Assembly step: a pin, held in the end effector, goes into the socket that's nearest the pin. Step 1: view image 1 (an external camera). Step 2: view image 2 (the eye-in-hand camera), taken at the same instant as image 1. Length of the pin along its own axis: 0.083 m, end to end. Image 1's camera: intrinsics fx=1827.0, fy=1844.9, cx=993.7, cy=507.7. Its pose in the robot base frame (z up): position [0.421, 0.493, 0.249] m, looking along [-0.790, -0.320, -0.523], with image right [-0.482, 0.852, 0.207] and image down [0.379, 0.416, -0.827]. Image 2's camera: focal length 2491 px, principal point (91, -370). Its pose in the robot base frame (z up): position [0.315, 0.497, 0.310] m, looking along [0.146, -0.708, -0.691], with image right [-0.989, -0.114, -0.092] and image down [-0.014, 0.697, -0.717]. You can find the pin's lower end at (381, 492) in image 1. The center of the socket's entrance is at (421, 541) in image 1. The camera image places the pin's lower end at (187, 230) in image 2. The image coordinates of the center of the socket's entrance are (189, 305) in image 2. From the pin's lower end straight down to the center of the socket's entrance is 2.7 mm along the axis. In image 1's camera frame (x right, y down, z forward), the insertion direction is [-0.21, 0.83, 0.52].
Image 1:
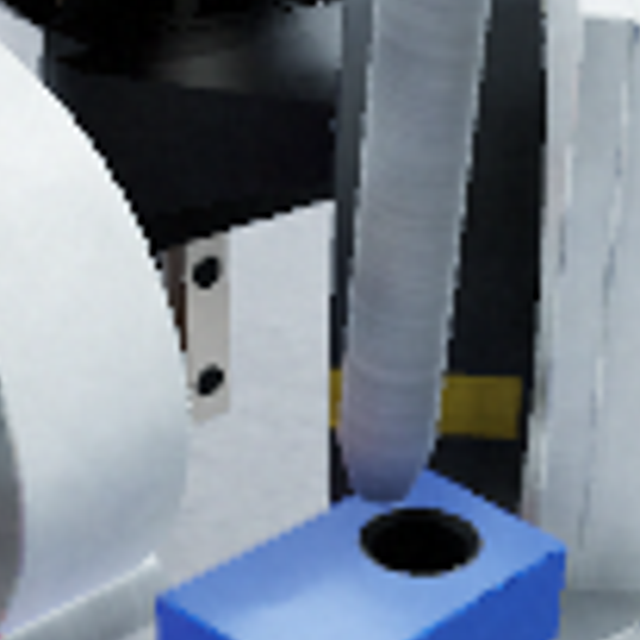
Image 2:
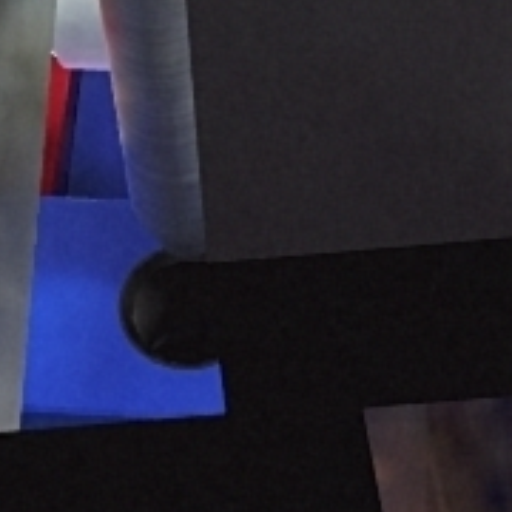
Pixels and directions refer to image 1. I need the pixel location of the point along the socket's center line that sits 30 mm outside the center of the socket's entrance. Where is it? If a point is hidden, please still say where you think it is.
(440, 181)

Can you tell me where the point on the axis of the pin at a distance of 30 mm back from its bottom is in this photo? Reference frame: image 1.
(418, 135)

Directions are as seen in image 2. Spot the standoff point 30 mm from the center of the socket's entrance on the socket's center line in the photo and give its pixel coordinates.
(155, 30)

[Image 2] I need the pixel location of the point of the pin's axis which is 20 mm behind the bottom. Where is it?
(167, 67)

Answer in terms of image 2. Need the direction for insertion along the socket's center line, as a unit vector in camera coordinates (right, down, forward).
[0.09, 0.72, 0.69]

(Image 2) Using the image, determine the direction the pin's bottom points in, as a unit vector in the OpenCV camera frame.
[0.09, 0.67, 0.74]

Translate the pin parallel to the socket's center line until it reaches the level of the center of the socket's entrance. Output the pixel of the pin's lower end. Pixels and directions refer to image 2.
(190, 252)

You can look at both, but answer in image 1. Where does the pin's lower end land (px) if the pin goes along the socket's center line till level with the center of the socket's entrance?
(380, 521)

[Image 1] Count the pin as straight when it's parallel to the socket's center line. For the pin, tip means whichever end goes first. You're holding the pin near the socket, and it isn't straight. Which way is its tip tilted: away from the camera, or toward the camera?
away

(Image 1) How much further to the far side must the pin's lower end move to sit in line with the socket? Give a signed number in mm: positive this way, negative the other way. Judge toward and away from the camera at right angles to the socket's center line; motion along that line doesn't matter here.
-2.5

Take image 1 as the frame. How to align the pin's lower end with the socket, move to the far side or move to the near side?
near side

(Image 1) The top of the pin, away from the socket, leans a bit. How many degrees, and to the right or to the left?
3° to the right

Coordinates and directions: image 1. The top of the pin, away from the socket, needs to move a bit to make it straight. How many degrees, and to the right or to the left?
3° to the left
